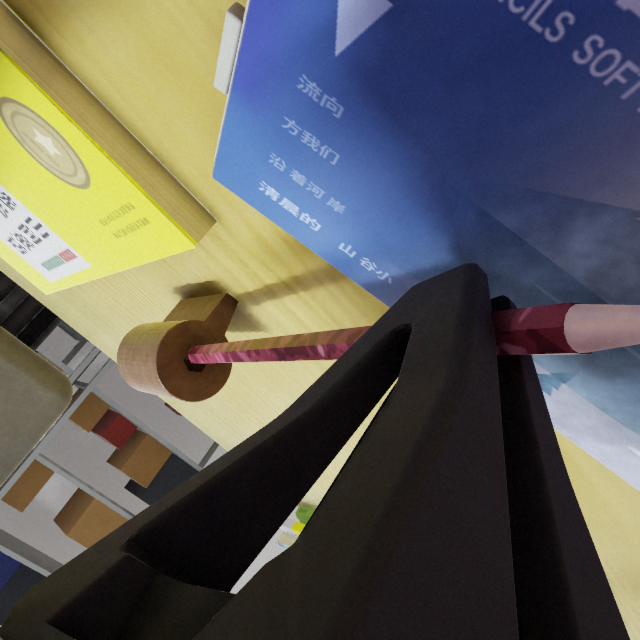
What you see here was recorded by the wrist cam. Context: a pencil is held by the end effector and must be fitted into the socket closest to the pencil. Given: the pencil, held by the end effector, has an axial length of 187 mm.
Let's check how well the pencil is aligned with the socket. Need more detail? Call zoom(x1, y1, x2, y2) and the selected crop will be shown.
zoom(150, 300, 250, 400)
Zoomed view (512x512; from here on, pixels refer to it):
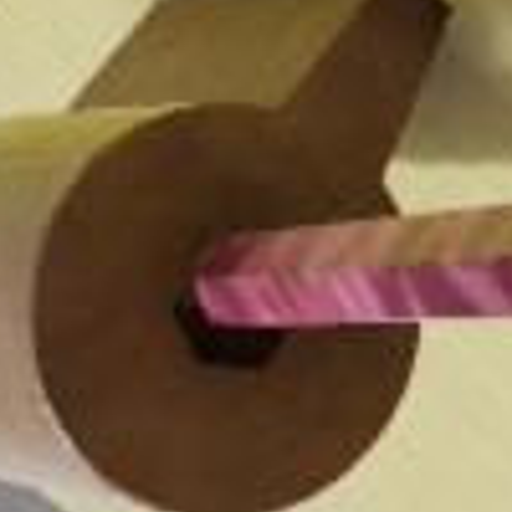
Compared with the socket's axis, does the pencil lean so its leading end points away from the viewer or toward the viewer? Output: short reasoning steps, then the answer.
If it were straight, the pencil would be seen about 23° from end-on
It's seen about 16° from end-on
Its back end leans 23 - 16 = 7° toward the viewer, so its leading end points away from the viewer
Answer: Away
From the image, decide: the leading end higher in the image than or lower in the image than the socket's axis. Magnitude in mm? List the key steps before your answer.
Leading end at (238, 281), socket at (234, 311)
Gap along the axis ≈ 3.1 mm
Pushed straight in, it lands at (222, 280)
Its miss has a component of 30.4 px toward the top of the picture
Scale that way ≈ 13.69 px/mm
Offset = 30.4 / 13.69 = 2.2 mm
Answer: Higher, 2.2 mm
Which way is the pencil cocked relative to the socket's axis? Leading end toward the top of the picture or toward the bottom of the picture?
Down
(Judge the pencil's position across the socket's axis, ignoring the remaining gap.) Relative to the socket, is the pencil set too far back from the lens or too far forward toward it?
Too far forward toward the lens, 1.2 mm.
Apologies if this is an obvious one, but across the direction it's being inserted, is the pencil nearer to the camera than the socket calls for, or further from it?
nearer
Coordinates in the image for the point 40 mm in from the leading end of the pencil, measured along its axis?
(428, 267)
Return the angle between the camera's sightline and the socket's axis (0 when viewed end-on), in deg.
23°
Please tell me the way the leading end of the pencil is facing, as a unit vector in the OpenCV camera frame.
[-0.47, 0.07, 0.88]
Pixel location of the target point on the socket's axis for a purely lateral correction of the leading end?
(251, 312)
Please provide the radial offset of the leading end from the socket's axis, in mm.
2.5 mm
